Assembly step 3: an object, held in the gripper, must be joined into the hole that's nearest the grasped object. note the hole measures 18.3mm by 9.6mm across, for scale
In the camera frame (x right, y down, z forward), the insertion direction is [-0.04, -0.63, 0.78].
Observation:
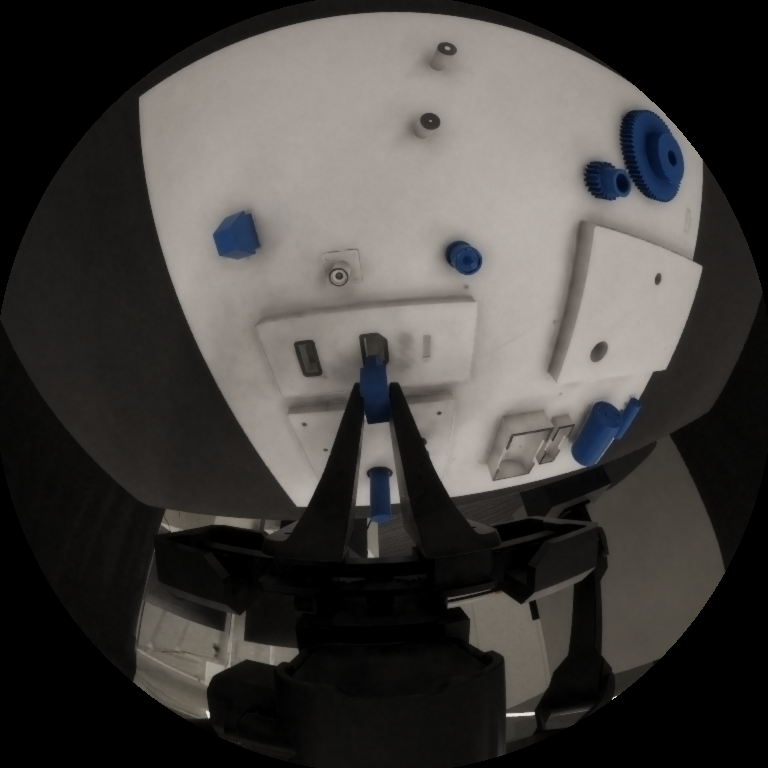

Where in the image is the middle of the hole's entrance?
[374, 351]
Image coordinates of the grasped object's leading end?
[375, 370]
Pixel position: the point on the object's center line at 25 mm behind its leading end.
[377, 403]
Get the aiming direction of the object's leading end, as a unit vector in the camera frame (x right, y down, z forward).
[-0.05, -0.63, 0.78]
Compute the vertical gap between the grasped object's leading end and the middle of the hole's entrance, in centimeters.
0.86 cm
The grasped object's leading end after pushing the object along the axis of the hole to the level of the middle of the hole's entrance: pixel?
[375, 361]
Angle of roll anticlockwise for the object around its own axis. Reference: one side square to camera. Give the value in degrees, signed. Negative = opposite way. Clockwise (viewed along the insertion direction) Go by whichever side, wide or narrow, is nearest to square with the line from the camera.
6
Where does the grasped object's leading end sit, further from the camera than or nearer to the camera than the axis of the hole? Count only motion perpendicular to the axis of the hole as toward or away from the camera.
further
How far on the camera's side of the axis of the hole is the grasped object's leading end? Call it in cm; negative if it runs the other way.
-0.59
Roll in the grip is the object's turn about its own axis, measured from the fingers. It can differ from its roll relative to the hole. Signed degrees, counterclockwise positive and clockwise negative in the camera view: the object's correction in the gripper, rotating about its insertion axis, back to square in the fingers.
-8°
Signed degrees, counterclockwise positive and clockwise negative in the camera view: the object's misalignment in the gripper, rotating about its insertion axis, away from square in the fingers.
8°
